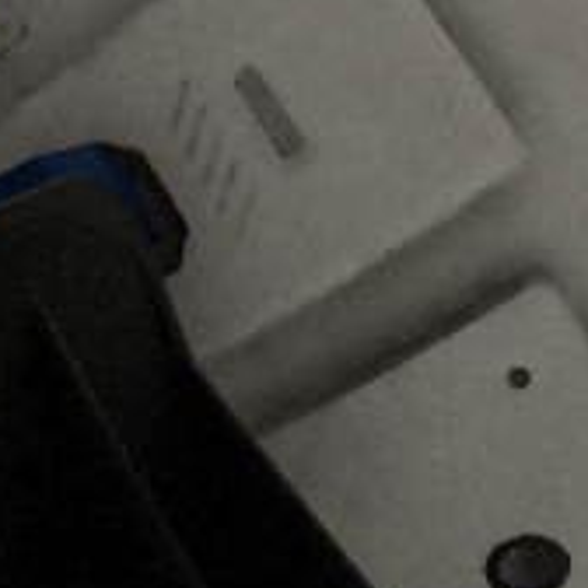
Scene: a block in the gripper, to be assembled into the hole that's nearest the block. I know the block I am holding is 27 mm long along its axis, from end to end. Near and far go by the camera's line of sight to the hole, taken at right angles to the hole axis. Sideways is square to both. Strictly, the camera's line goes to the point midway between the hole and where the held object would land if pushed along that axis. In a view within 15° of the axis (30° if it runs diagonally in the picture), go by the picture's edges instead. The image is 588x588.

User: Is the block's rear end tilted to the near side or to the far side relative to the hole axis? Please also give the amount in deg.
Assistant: Near side, 1°
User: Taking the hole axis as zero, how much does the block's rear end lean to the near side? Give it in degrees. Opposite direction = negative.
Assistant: 1
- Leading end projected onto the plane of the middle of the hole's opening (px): (126, 210)
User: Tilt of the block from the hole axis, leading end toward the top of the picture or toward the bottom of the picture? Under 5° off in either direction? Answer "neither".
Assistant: neither
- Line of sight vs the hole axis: 28°
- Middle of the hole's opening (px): (128, 213)
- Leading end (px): (122, 211)
